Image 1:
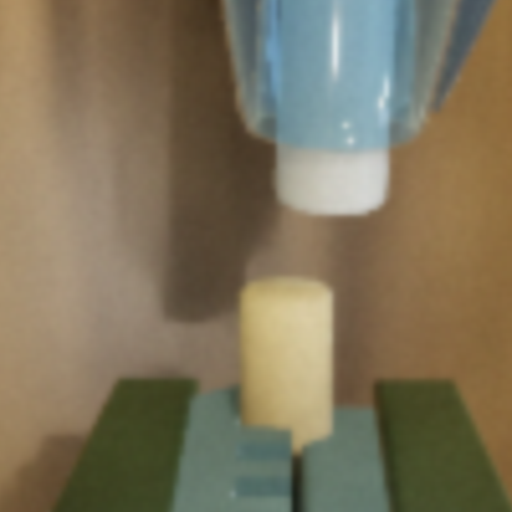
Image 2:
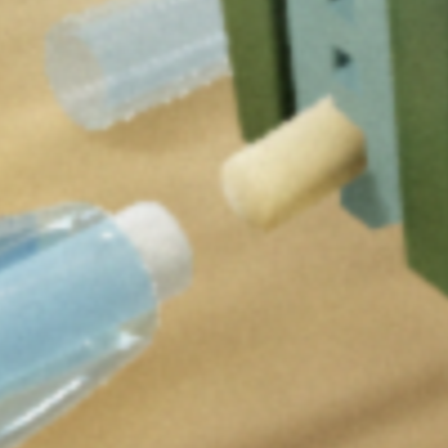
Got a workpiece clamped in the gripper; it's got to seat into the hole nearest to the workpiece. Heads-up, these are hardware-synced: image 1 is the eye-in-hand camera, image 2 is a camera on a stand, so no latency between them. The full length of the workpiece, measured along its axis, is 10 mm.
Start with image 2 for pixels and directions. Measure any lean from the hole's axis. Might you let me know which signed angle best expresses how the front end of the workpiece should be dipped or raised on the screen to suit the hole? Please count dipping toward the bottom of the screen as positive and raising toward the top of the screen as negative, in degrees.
-5°
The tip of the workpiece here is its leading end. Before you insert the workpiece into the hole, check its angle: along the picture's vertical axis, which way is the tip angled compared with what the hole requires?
Down
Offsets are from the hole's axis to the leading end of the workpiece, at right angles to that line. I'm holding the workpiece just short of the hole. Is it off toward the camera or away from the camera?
It's off toward the camera.
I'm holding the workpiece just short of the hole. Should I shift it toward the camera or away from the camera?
I should shift it away from the camera.
